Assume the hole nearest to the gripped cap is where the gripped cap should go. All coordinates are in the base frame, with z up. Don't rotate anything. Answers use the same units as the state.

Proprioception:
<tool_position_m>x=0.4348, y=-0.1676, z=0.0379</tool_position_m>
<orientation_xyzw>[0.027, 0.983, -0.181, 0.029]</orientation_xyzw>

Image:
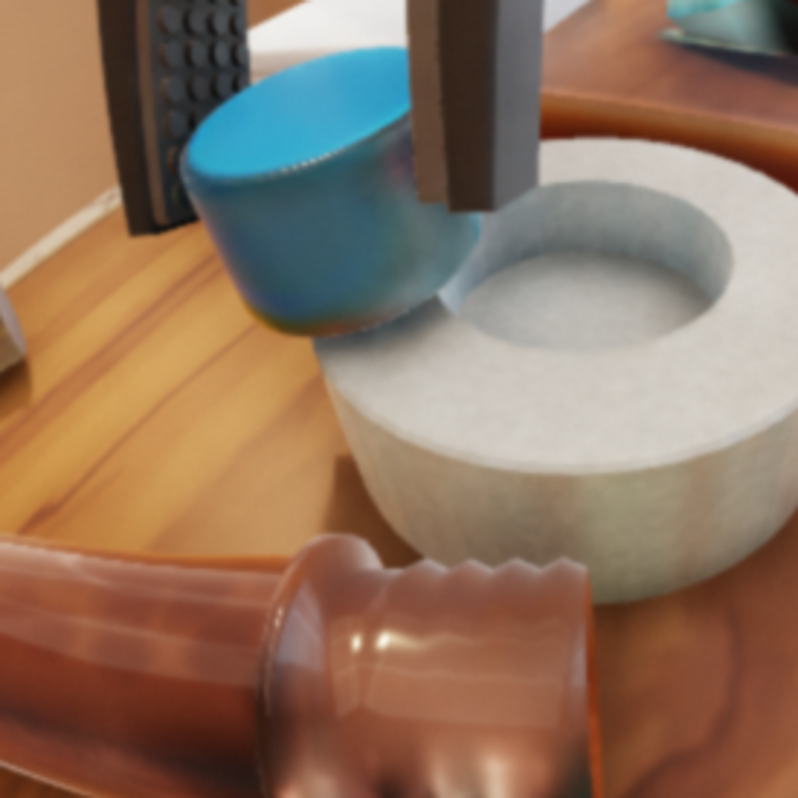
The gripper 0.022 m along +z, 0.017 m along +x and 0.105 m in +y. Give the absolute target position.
x=0.4518, y=-0.0626, z=0.0599
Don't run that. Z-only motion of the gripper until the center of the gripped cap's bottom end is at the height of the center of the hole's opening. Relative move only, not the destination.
x=0.0000, y=0.0000, z=-0.0029
